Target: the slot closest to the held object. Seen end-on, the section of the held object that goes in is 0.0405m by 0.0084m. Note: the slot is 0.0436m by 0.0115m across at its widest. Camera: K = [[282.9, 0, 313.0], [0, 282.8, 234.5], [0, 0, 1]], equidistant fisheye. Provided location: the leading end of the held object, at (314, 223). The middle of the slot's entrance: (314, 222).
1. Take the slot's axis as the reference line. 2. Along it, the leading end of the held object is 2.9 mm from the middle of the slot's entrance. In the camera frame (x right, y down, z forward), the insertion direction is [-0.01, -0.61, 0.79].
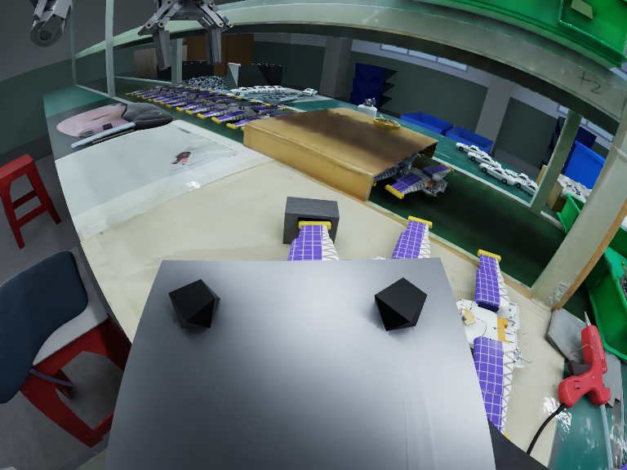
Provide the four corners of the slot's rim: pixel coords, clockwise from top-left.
(297, 216), (331, 220), (330, 227), (297, 224)

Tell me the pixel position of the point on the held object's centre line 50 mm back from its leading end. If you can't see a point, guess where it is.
(314, 240)

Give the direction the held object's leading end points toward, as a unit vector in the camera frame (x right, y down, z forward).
[0.00, -0.41, 0.91]

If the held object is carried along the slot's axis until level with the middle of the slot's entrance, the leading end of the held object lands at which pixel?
(314, 222)

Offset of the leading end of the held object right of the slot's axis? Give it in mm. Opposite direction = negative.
0.5

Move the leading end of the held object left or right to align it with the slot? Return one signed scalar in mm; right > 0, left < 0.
-0.5

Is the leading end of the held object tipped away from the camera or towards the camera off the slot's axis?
Away

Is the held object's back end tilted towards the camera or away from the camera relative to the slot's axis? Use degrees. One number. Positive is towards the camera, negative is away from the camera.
13
